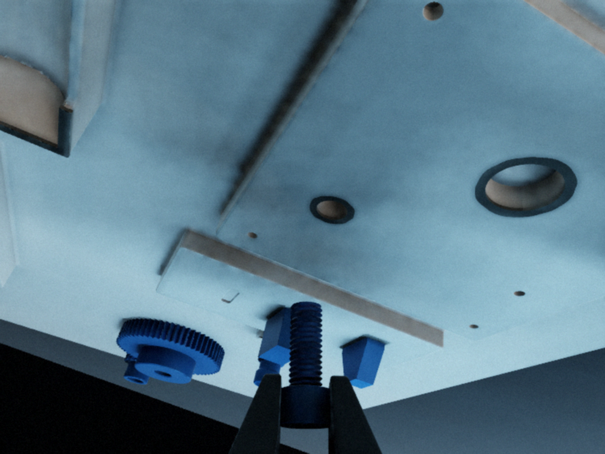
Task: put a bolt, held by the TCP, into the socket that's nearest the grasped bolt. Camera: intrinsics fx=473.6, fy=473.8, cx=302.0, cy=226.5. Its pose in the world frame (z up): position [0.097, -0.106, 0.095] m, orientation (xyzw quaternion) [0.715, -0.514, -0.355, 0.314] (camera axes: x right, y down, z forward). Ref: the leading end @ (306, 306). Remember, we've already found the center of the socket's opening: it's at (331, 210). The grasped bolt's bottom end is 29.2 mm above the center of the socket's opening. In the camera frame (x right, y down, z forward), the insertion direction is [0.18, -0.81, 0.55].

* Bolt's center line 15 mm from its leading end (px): (305, 367)
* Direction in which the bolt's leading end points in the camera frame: [0.02, -0.88, 0.47]
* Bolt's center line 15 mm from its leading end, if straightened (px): (294, 364)
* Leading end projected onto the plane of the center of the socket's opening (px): (324, 213)
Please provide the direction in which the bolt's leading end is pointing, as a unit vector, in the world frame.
[0.06, 0.19, -0.98]
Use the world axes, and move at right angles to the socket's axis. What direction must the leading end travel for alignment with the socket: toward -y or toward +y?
-y
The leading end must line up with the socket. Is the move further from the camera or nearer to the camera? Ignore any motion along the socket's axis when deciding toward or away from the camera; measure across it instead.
Nearer
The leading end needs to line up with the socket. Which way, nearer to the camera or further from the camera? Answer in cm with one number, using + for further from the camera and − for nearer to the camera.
-0.22
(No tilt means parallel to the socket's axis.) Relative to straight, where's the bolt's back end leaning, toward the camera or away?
It's leaning away from the camera.
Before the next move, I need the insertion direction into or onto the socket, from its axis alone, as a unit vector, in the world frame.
[0.00, 0.00, -1.00]
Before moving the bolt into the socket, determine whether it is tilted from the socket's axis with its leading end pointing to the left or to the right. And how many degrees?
10 degrees left
